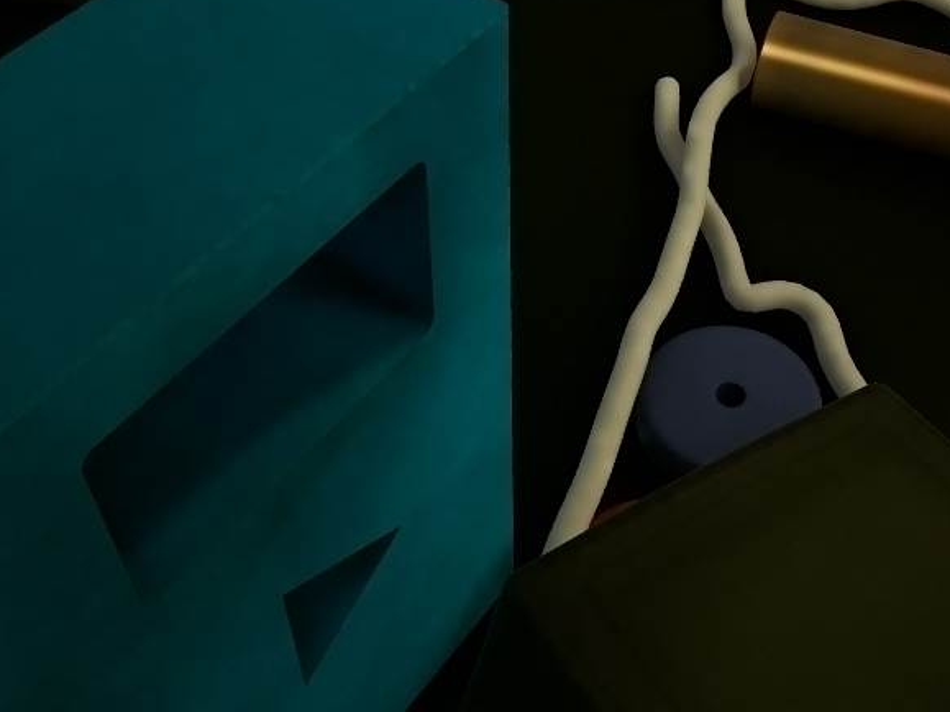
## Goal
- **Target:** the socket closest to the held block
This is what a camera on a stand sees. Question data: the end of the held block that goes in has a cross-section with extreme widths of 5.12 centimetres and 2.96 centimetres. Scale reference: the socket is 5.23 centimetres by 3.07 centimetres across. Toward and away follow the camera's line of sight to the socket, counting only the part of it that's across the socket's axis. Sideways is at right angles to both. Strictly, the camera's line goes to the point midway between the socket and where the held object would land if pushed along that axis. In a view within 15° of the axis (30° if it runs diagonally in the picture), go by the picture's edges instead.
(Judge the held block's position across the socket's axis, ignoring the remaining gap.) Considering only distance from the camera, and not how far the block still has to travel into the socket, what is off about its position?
It is too close to the camera
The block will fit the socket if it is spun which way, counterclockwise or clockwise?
counterclockwise
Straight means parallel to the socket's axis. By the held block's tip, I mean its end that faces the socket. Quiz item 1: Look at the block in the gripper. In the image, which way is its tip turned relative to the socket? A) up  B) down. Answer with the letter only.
A
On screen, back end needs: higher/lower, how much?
Higher, 16°
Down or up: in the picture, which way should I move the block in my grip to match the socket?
down
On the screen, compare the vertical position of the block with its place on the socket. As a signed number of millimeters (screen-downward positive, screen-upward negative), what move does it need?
+6 mm
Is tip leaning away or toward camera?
away
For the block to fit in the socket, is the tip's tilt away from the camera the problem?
Yes
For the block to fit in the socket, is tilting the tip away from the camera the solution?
No
